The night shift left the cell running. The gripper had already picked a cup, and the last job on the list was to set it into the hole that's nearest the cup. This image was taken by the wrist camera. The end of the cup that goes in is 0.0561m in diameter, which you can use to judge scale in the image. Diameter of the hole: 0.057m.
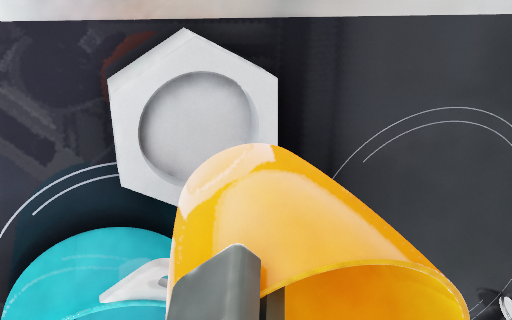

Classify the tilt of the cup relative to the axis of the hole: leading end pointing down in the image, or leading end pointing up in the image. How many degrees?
Up, 10°

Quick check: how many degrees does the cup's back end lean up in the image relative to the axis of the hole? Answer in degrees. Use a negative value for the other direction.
-10

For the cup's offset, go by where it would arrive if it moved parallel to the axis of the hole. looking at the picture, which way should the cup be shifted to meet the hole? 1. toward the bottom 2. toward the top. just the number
2

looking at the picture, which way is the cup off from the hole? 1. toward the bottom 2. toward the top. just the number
1

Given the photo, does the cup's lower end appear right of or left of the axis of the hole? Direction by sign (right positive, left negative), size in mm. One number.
3.3

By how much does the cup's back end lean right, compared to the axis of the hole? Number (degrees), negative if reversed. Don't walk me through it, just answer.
-1
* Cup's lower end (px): [246, 203]
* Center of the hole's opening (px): [200, 132]
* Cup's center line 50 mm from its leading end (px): [290, 301]
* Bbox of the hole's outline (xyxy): [138, 71, 259, 188]
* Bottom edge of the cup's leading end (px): [244, 257]
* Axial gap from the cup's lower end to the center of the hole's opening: 65.3 mm
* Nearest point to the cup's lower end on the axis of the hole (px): [237, 186]
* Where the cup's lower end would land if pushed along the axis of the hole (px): [207, 145]
